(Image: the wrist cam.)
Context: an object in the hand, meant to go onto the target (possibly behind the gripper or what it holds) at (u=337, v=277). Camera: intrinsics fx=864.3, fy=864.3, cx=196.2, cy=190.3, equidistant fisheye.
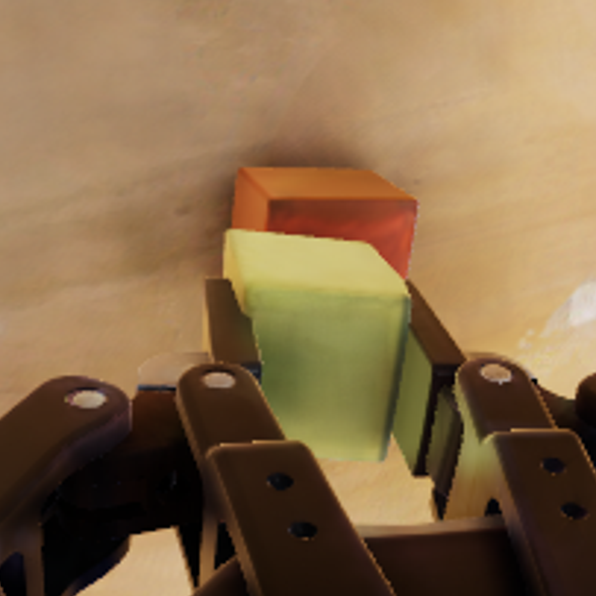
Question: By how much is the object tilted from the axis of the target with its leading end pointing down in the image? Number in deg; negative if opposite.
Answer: -1

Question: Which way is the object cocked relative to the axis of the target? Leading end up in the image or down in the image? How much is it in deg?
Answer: Up, 1 degree

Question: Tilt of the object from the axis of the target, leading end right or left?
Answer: Right

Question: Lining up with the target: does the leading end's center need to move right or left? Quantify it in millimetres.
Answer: Right, 16.4 mm

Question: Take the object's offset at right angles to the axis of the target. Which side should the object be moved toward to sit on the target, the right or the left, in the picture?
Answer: right

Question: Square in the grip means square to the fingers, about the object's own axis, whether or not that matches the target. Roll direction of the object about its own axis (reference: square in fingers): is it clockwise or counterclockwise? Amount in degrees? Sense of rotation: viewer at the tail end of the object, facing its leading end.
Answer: 0 degrees
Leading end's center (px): x=292, y=310
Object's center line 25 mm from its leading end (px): x=300, y=368
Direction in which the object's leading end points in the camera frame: [0.04, -0.29, 0.96]
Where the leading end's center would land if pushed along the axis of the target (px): x=268, y=281
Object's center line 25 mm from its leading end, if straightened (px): x=337, y=364
